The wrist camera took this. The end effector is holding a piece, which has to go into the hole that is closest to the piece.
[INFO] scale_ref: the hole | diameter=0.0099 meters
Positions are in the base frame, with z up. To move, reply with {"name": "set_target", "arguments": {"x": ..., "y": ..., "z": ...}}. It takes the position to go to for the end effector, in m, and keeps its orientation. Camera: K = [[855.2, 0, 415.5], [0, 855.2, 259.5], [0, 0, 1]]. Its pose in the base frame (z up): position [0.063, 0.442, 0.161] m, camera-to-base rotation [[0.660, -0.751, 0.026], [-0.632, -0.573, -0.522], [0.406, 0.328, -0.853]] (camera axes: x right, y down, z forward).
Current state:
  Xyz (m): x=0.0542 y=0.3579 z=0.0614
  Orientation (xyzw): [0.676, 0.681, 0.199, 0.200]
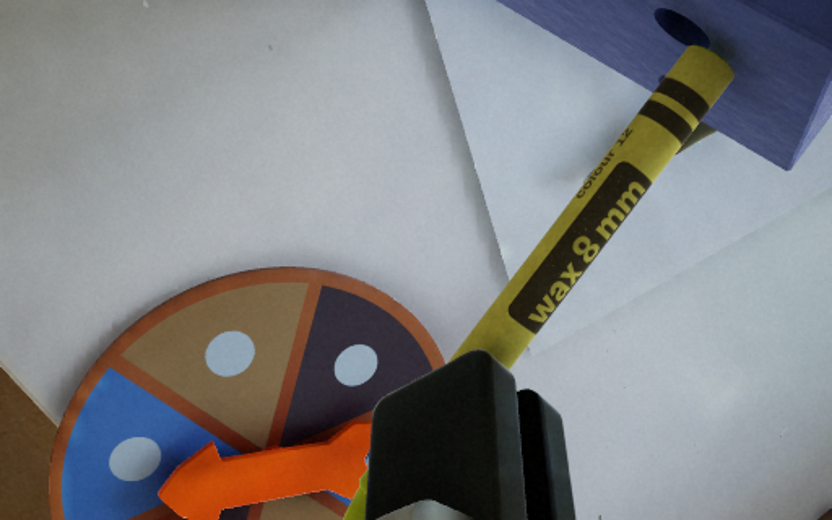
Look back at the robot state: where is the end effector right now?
x=0.0542 y=0.3579 z=0.0614
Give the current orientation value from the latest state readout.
[0.676, 0.681, 0.199, 0.200]
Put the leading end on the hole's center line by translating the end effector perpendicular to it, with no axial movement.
{"name": "set_target", "arguments": {"x": 0.0538, "y": 0.3614, "z": 0.0556}}
